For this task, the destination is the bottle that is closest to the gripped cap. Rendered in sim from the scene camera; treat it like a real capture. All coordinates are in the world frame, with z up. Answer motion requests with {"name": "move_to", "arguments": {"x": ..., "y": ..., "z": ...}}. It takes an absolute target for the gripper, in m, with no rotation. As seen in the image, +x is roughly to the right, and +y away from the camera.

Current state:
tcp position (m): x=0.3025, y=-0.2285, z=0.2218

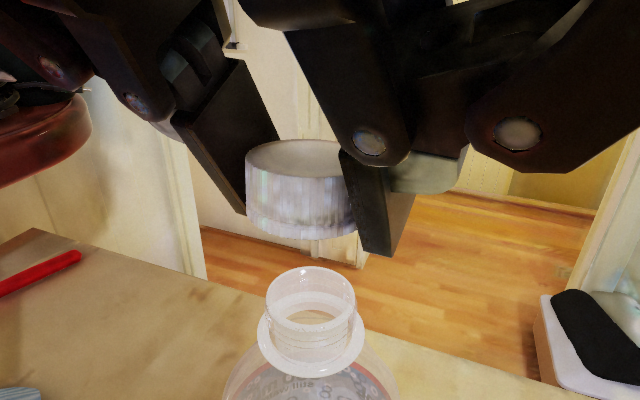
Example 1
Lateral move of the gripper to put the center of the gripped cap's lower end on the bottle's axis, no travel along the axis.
{"name": "move_to", "arguments": {"x": 0.3031, "y": -0.2294, "z": 0.2218}}
